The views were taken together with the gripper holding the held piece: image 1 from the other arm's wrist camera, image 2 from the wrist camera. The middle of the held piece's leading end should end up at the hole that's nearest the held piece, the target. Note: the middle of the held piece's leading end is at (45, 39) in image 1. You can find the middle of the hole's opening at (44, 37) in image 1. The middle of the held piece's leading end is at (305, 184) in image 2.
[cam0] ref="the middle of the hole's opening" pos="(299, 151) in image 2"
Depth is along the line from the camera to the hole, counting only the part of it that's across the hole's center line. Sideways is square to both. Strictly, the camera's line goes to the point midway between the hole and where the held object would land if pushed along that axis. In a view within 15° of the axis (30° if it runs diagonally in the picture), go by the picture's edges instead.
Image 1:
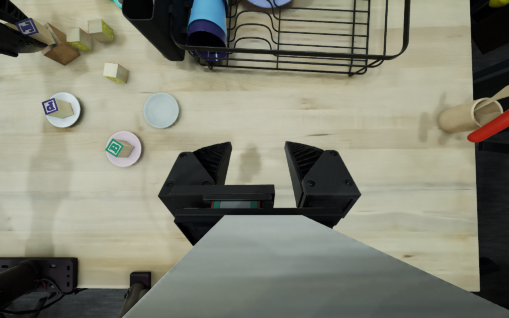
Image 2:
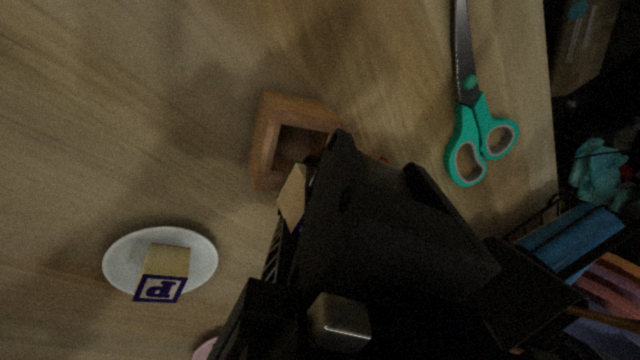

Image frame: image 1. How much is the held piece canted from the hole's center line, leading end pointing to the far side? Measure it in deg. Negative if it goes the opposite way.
8
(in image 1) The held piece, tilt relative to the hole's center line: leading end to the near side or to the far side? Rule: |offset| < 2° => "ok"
Far side
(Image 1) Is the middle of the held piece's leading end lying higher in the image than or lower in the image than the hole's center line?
Lower
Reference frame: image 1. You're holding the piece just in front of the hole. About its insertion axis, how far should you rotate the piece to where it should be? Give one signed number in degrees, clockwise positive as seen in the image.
-10°
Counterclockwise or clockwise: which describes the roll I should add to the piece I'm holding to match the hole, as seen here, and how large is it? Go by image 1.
Counterclockwise, 10°.
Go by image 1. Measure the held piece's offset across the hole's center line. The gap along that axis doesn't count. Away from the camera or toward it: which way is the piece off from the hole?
toward
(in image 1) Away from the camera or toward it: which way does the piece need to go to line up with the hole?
away
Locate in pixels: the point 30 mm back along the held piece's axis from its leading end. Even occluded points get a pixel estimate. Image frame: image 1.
(26, 27)
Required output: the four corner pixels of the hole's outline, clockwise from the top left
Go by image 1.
(34, 35), (46, 27), (54, 39), (42, 47)
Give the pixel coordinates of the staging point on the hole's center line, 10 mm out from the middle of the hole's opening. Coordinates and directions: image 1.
(38, 33)
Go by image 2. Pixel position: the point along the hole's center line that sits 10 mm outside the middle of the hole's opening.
(304, 159)
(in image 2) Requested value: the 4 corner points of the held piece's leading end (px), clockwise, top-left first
(295, 161), (334, 170), (313, 203), (275, 198)
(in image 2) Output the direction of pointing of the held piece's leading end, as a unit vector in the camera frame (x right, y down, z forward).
[-0.38, -0.63, 0.68]
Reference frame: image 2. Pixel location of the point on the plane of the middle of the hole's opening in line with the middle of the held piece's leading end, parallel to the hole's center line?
(301, 176)
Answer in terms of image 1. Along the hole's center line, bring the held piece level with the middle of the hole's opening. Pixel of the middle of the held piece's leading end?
(51, 42)
